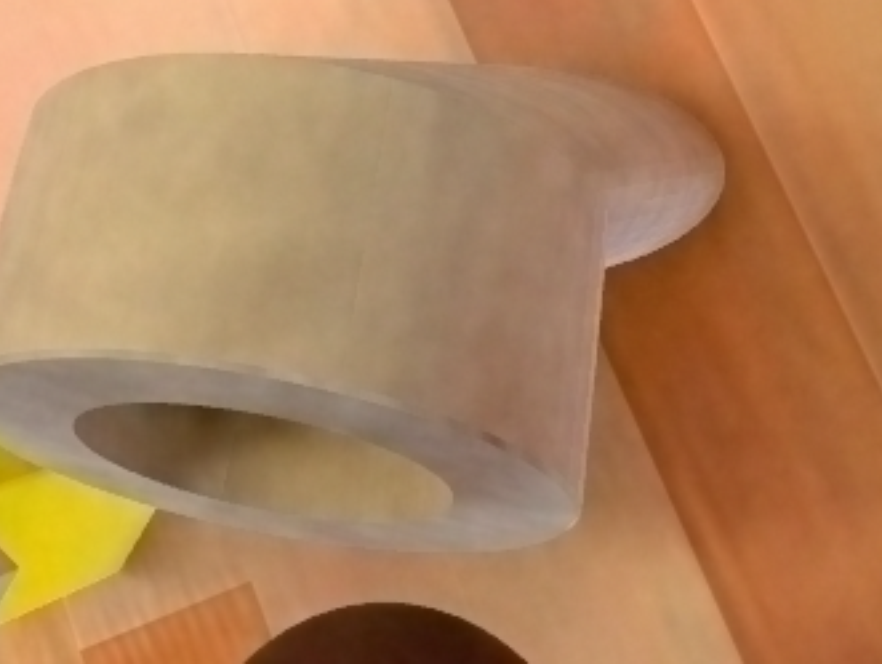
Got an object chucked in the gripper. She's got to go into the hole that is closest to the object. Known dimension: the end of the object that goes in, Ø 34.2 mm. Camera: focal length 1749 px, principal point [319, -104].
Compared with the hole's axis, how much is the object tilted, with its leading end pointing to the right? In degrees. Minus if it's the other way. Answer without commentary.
-5
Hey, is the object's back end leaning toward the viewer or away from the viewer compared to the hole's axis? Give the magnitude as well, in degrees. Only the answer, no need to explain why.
1° toward
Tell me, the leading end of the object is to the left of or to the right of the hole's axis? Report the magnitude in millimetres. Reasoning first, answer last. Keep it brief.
Leading end at [403, 606], hole at [261, 466]
Gap along the axis ≈ 11.0 mm
Pushed straight in, it lands at [420, 481]
Its miss has a component of 159.7 px to the right
Scale that way ≈ 10.72 px/mm
Offset = 159.7 / 10.72 = 14.9 mm
=> 14.9 mm right
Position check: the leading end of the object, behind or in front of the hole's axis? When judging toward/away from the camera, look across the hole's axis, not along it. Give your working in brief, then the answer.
Leading end at [403, 606], hole at [261, 466]
Gap along the axis ≈ 11.0 mm
Pushed straight in, it lands at [420, 481]
Its miss has a component of 14.6 px toward the viewer
Scale that way ≈ 2.61 px/mm
Offset = 14.6 / 2.61 = 5.6 mm
=> in front
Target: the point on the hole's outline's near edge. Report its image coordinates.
[261, 414]
